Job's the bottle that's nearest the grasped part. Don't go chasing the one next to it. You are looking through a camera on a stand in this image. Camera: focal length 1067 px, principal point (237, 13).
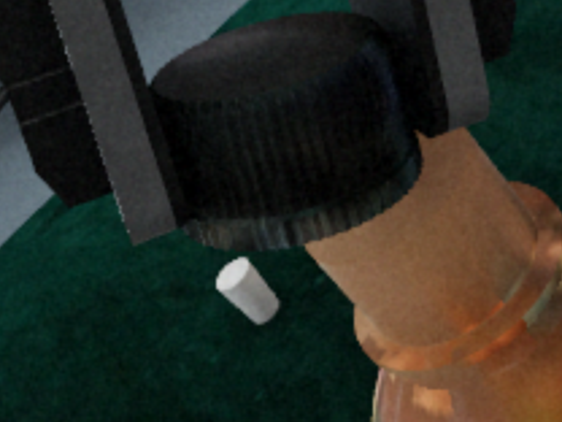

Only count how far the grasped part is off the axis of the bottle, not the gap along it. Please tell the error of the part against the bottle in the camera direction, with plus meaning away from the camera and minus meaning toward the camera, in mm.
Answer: -2 mm
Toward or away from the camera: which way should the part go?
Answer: Away from the camera
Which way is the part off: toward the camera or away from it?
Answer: Toward the camera, 2 mm.
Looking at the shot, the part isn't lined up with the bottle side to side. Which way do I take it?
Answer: Right
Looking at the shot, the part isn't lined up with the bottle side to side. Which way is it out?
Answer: Left
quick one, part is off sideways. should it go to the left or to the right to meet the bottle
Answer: to the right
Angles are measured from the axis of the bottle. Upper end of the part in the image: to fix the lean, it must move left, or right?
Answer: left
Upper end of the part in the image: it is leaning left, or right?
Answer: right
